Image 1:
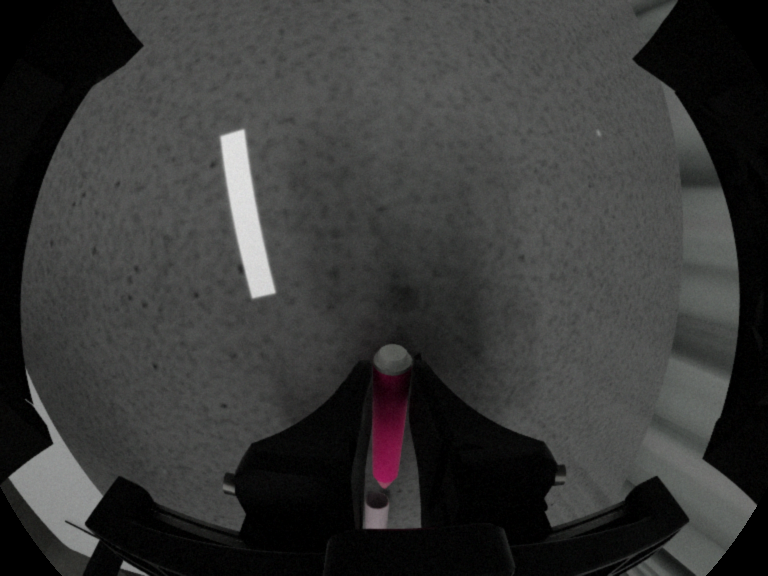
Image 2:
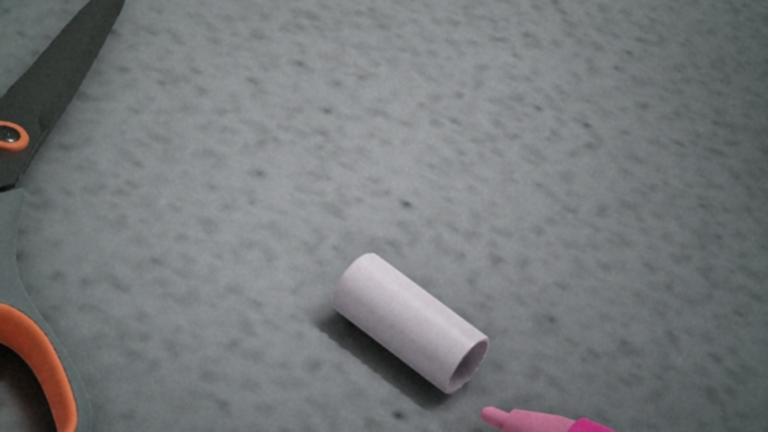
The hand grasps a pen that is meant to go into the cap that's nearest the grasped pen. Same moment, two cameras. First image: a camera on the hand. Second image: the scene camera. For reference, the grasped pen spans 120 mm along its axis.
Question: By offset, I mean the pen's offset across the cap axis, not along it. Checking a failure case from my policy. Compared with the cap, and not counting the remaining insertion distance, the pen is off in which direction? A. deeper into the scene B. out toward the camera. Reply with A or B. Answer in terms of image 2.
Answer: B
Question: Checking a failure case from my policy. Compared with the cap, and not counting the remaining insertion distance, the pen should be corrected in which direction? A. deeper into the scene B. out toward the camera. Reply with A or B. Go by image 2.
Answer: A
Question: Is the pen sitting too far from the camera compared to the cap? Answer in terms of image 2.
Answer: No
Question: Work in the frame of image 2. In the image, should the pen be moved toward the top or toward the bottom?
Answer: Top
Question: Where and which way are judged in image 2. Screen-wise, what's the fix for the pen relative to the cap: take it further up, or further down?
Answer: Take it further up on the screen.
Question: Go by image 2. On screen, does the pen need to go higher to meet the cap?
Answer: Yes
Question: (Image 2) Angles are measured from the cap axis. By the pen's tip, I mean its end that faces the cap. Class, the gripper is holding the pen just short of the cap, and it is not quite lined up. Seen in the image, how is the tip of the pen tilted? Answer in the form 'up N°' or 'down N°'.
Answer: down 13°
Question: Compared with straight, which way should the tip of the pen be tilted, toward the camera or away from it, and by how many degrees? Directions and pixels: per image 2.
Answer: Toward the camera, 7°
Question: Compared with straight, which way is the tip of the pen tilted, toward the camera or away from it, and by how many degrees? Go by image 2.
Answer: Away from the camera, 7°
